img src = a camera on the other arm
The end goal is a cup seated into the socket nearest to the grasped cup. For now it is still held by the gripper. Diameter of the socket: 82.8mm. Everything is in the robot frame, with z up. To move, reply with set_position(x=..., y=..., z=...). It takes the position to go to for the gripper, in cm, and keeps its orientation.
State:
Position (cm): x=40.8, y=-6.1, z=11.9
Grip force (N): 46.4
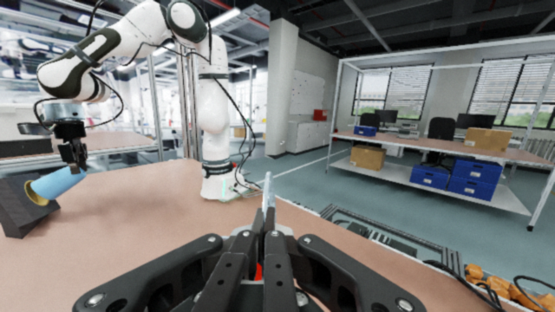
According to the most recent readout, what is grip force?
46.4 N
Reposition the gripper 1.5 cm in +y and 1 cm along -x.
set_position(x=39.8, y=-4.6, z=11.9)
